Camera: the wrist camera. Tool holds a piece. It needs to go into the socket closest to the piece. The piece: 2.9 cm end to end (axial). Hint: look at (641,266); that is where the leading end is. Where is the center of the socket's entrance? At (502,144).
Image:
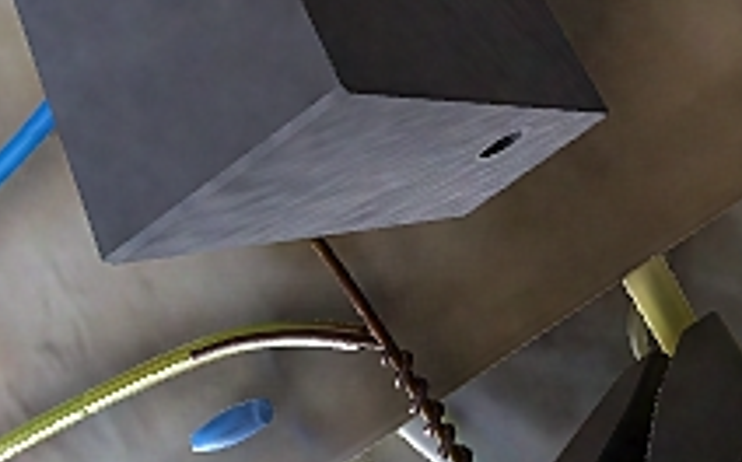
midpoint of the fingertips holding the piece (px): (704,389)
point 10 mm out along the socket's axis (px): (549,232)
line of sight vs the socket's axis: 76°
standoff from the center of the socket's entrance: 17.0 mm
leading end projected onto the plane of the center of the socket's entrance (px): (559,118)
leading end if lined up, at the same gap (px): (585,299)
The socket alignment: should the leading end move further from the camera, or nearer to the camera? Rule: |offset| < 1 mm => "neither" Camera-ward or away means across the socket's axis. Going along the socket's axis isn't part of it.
nearer
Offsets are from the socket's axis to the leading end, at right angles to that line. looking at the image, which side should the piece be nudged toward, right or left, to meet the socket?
left
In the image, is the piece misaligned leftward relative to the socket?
No
